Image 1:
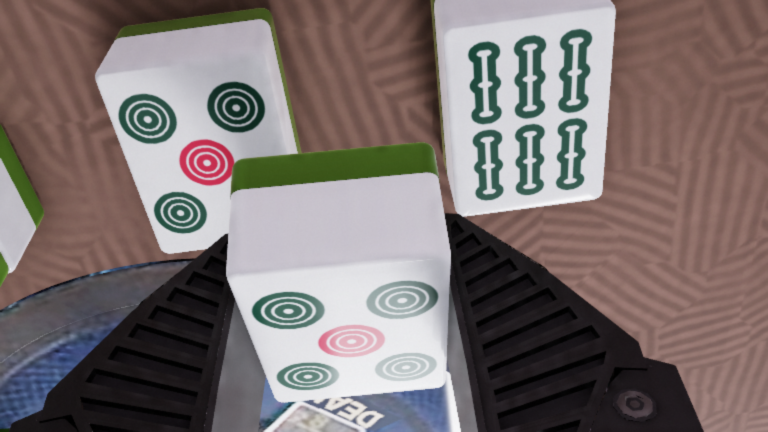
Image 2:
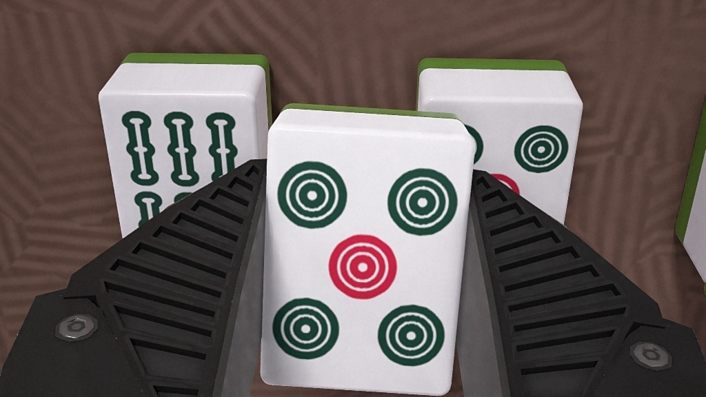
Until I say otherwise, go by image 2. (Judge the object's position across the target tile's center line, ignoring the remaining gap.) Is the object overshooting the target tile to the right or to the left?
left
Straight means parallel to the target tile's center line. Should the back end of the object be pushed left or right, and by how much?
Left, 3°
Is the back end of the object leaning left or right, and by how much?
Right, 3°
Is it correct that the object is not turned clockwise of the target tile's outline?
No
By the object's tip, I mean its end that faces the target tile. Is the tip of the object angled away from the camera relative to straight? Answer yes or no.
yes
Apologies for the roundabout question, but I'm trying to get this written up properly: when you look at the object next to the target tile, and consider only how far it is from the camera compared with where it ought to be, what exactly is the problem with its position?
It's too close to the camera
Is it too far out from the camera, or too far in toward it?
Too far in toward the camera, 10 mm.
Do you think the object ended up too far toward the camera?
Yes
